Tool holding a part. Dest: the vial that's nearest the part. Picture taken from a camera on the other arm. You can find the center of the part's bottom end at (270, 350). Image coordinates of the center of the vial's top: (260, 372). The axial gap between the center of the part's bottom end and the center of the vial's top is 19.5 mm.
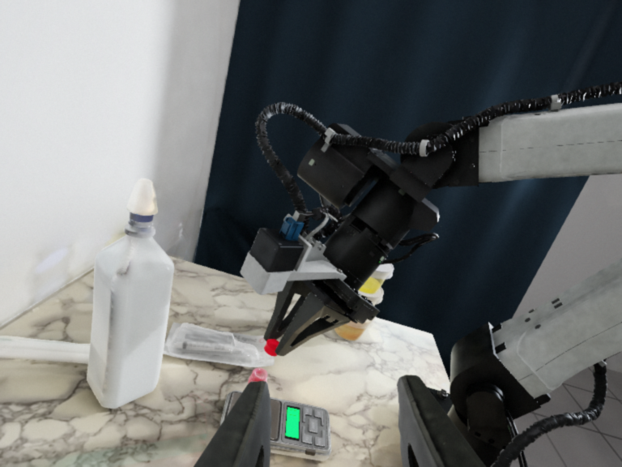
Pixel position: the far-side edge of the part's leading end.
(271, 346)
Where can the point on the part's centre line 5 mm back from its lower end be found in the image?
(273, 347)
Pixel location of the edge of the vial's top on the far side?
(261, 367)
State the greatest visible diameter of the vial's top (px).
15 px
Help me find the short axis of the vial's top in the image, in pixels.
11 px
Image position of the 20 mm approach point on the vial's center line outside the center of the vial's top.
(264, 357)
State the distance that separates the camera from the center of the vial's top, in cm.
39.7 cm
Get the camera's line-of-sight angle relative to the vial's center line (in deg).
48°
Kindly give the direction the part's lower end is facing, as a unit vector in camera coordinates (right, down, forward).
[-0.50, 0.84, 0.23]
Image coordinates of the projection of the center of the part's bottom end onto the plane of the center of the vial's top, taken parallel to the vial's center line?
(266, 365)
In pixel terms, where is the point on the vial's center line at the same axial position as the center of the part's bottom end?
(264, 357)
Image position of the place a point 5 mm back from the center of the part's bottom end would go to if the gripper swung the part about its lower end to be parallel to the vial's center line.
(271, 347)
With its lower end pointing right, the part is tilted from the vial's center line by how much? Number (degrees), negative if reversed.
-14
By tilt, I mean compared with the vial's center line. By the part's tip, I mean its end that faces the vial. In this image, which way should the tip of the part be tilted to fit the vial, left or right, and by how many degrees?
Right, 14 degrees
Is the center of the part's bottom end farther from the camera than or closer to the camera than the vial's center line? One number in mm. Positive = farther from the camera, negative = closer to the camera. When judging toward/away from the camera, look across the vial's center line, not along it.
+12.8
